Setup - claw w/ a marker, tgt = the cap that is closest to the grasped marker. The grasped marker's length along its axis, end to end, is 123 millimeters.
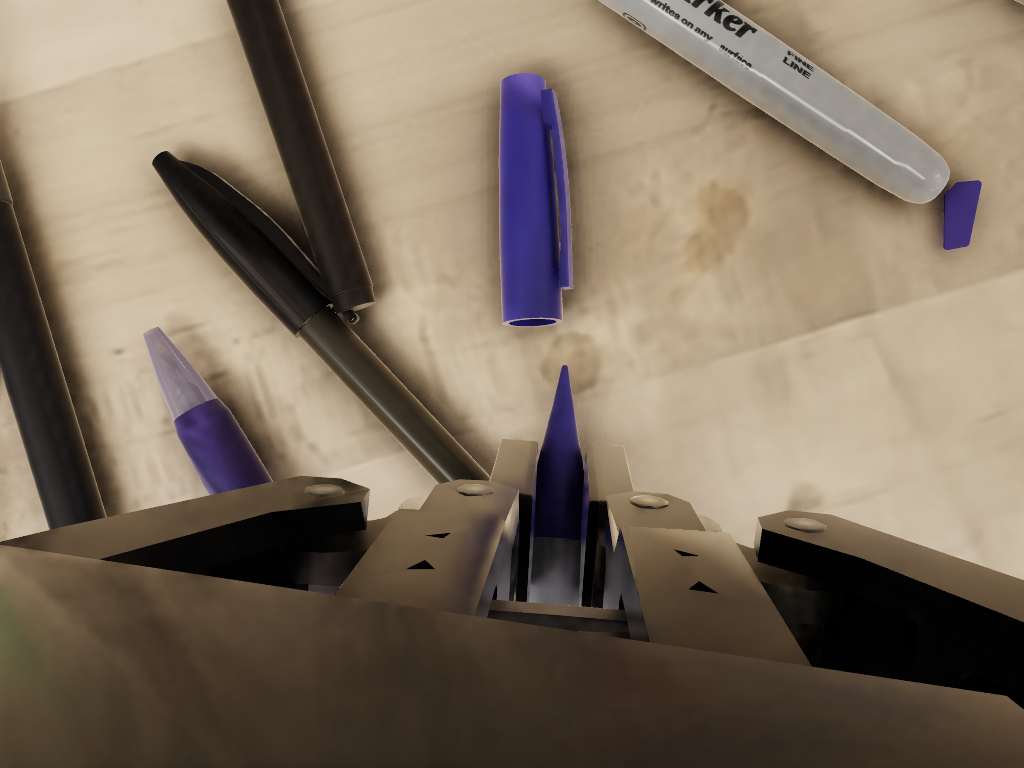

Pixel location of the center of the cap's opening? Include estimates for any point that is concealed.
(532, 322)
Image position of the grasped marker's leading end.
(564, 365)
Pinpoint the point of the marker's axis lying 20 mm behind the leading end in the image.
(559, 472)
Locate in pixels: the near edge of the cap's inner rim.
(532, 318)
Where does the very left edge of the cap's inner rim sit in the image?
(508, 323)
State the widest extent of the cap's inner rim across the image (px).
48
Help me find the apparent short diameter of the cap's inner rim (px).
7
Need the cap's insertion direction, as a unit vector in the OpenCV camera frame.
[-0.04, -1.00, 0.08]
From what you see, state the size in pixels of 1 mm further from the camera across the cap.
0.8
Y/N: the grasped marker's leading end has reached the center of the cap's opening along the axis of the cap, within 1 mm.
No
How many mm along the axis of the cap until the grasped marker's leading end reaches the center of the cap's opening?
9.3 mm
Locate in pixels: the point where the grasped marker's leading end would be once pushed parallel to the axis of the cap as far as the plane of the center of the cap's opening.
(562, 315)
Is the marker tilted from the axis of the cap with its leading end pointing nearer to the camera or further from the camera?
Further
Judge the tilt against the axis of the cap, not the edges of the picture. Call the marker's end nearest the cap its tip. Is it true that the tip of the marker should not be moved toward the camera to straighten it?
No
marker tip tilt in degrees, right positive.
5.2
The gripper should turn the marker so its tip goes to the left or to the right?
So the tip goes to the left.
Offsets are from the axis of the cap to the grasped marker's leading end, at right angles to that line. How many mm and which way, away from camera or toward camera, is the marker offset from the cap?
7.6 mm toward the camera.
